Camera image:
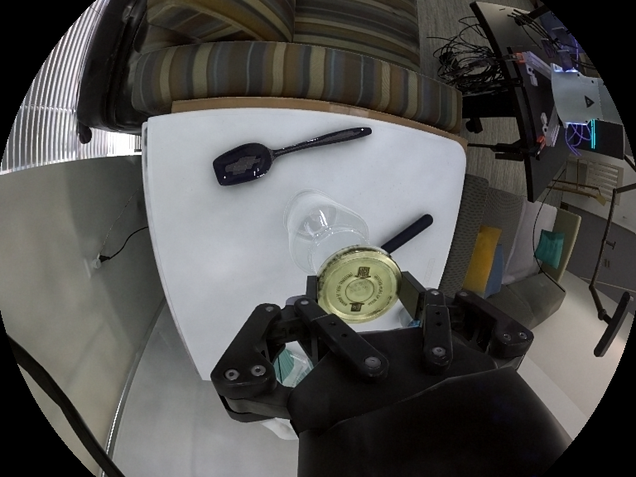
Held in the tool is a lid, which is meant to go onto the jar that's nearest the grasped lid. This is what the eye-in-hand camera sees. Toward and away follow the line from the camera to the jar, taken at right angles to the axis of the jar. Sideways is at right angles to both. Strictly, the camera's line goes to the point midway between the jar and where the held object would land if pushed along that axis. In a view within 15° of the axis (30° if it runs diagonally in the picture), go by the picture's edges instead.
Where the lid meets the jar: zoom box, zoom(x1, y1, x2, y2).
zoom(290, 210, 440, 360)
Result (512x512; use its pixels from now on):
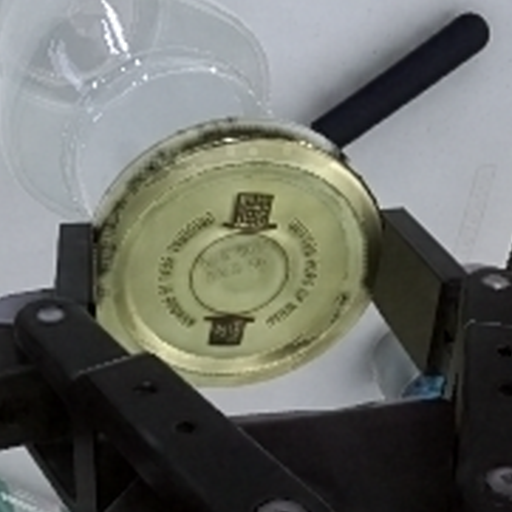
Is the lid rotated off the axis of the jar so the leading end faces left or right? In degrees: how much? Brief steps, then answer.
Leading end at (233, 250)
10 mm back along its center line: (241, 275)
If it were straight, that would be at (249, 274)
The difference has a component of 8.1 px left
At about 4.71 px/mm, that's 8.1 / 4.71 = 1.7 mm
Its rear end leans asin(1.7 / 10) = 10° that way, so its leading end points right
Answer: 10° right
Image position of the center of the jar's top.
(180, 171)
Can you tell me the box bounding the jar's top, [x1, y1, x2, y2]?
[72, 66, 281, 265]
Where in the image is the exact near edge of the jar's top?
(122, 88)
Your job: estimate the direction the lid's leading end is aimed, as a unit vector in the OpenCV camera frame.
[-0.02, -0.37, 0.93]
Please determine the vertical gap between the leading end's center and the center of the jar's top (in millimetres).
40.6
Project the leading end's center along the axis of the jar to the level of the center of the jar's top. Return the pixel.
(177, 171)
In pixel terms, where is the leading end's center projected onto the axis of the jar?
(237, 249)
